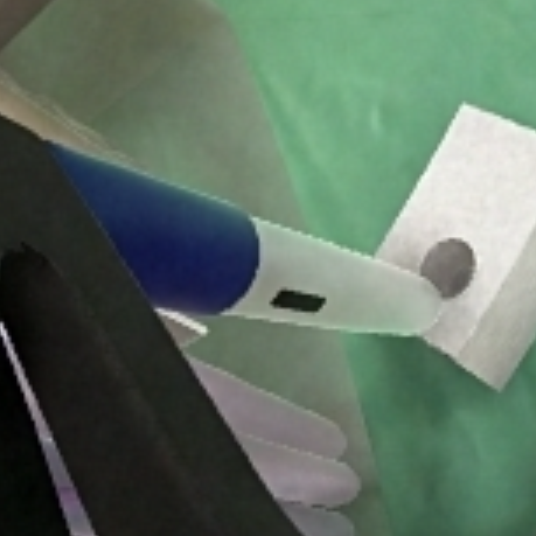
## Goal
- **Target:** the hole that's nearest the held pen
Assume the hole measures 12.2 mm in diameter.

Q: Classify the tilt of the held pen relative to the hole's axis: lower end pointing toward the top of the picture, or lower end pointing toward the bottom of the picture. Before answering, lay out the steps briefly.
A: Lower end at (421, 307)
50 mm back along its center line: (317, 284)
If it were straight, that would be at (293, 211)
The difference has a component of 68.2 px toward the bottom of the picture
At about 5.69 px/mm, that's 68.2 / 5.69 = 12.0 mm
Its back end leans asin(12.0 / 50) = 14° that way, so its lower end points toward the top of the picture
Answer: up

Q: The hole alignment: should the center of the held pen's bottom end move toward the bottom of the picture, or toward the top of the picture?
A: up
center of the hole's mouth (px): (447, 269)
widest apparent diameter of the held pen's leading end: 50 px
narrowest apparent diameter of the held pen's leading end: 43 px
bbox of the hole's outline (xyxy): [419, 238, 475, 300]
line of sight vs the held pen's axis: 18°
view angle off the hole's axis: 29°
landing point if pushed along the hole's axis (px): (426, 311)
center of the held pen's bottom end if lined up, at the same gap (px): (442, 264)
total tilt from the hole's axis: 14°
